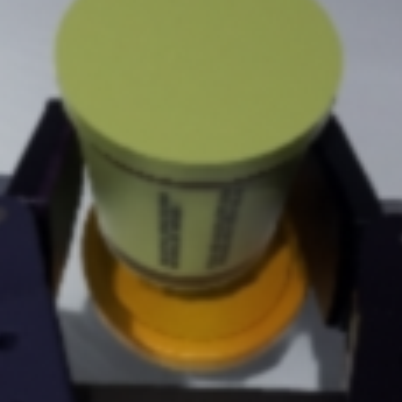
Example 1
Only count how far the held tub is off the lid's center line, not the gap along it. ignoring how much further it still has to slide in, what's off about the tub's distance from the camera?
it's too far

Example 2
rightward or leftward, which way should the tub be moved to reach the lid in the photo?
rightward

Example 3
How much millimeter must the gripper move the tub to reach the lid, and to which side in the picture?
2.4 mm to the right

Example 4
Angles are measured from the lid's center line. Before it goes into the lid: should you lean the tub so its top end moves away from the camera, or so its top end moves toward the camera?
toward
